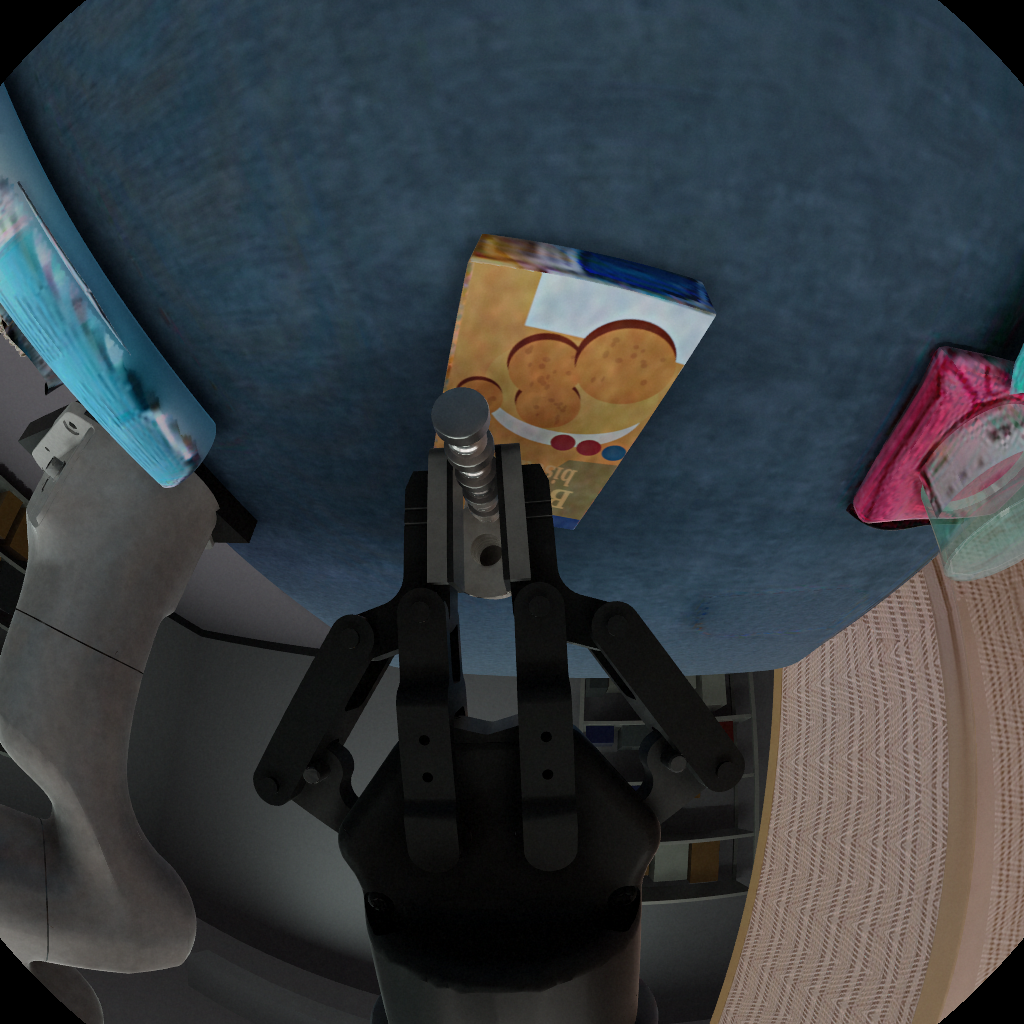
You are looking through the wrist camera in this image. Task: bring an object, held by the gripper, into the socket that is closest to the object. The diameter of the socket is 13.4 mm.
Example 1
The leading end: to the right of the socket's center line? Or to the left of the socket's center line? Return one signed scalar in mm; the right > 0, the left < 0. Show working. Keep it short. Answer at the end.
Leading end at (488, 512), socket at (486, 549)
Gap along the axis ≈ 22.4 mm
Pushed straight in, it lands at (492, 523)
Its miss has a component of 6.0 px to the right
Scale that way ≈ 2.4 px/mm
Offset = 6.0 / 2.4 = 2.5 mm
Answer: 2.5
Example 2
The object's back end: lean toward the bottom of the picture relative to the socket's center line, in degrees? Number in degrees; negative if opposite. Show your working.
Leading end at (488, 512)
50 mm back along its center line: (474, 465)
If it were straight, that would be at (472, 475)
The difference has a component of 9.9 px toward the top of the picture
At about 3.63 px/mm, that's 9.9 / 3.63 = 2.7 mm
Its back end leans asin(2.7 / 50) = 3° that way, so its leading end points toward the bottom of the picture
Answer: -3
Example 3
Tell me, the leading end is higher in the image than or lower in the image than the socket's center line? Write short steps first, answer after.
Leading end at (488, 512), socket at (486, 549)
Gap along the axis ≈ 22.4 mm
Pushed straight in, it lands at (492, 523)
Its miss has a component of 26.7 px toward the top of the picture
Scale that way ≈ 2.38 px/mm
Offset = 26.7 / 2.38 = 11.2 mm
Answer: higher
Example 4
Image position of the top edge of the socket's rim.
(486, 533)
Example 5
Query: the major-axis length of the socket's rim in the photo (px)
33 px
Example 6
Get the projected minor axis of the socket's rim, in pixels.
32 px
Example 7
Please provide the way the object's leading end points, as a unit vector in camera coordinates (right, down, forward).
[0.02, 0.25, 0.97]
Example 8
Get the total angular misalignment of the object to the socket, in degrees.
3°
